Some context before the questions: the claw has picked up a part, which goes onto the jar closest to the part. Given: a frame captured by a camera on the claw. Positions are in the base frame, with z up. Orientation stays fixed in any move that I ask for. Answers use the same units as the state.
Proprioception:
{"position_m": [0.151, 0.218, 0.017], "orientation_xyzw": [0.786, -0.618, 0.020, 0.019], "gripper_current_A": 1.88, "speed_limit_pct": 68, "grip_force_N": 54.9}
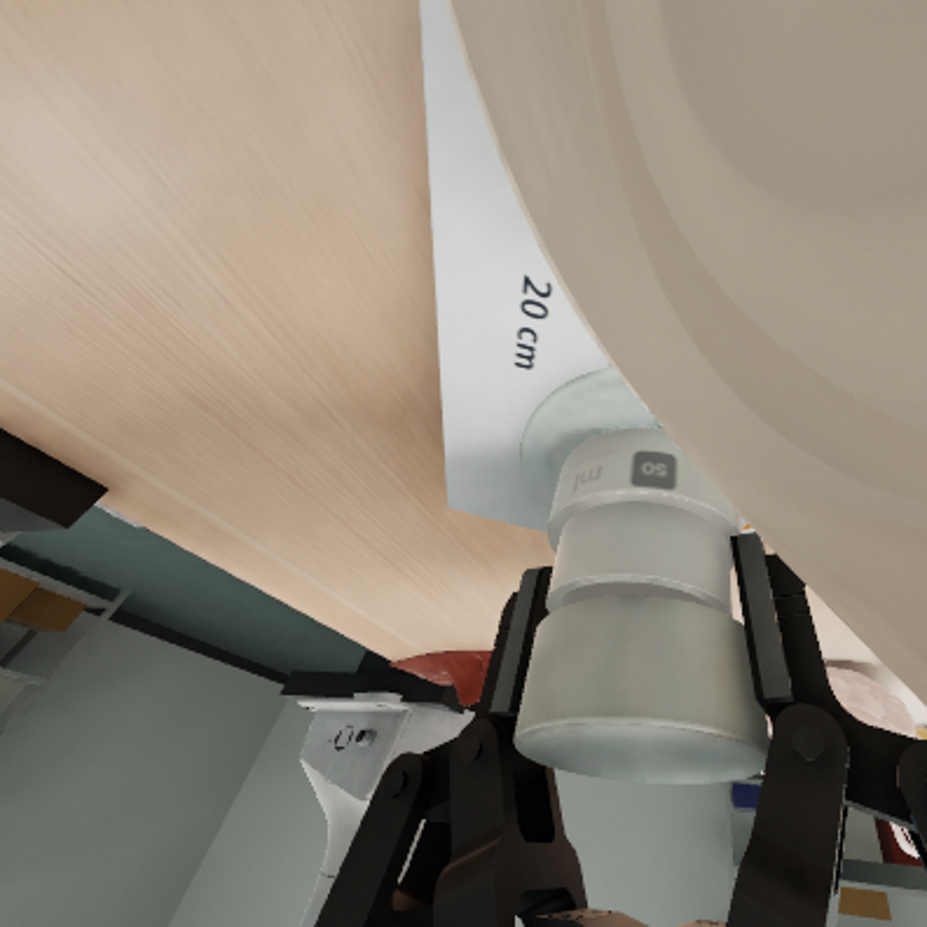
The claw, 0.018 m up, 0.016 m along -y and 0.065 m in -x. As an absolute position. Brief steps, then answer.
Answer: Now at [0.151, 0.218, 0.017]
Move by [-0.065, -0.016, 0.018]
x: 0.151 - 0.065 = 0.086
y: 0.218 - 0.016 = 0.202
z: 0.017 + 0.018 = 0.035
=> [0.086, 0.202, 0.035]
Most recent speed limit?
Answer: 68%
